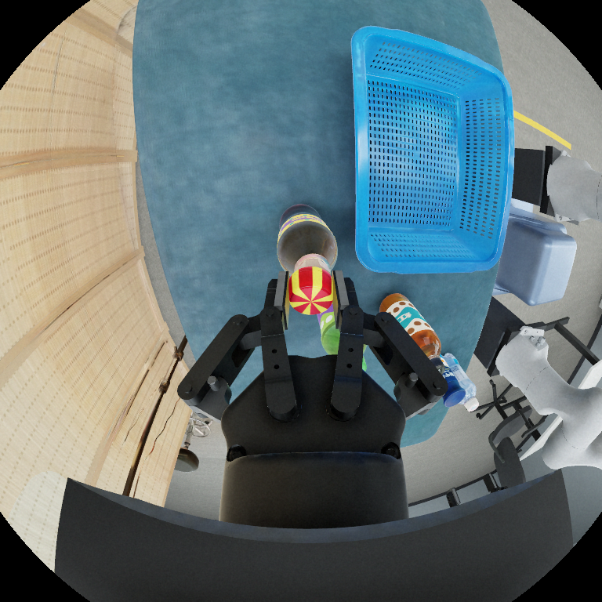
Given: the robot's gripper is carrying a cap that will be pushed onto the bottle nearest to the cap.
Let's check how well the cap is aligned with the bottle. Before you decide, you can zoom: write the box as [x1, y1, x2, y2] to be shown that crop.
[250, 220, 350, 320]
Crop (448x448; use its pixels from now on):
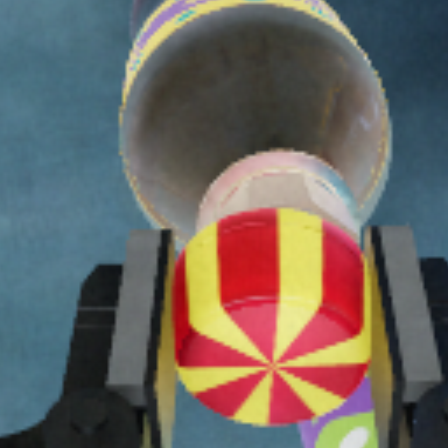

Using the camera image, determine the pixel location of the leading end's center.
(271, 284)

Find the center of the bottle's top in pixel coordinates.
(289, 272)

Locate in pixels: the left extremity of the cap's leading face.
(175, 297)

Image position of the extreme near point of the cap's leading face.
(249, 208)

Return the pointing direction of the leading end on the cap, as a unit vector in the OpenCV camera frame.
[0.01, -0.73, 0.69]

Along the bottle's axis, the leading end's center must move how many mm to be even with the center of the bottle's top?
9 mm

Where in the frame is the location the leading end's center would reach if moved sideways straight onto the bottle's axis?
(295, 295)

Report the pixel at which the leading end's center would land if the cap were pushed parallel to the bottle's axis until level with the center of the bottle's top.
(266, 261)

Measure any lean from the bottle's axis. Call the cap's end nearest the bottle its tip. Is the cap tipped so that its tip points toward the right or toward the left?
Its tip points toward the right.

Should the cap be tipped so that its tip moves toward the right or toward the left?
Its tip should move toward the left.

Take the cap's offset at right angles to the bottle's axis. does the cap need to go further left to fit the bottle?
no

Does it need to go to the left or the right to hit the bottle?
right

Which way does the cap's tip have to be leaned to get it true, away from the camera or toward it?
Away

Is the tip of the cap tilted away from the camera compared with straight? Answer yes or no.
no

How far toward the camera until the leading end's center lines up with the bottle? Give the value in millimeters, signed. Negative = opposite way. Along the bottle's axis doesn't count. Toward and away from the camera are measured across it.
-3

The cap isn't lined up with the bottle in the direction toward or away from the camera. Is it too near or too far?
Too near
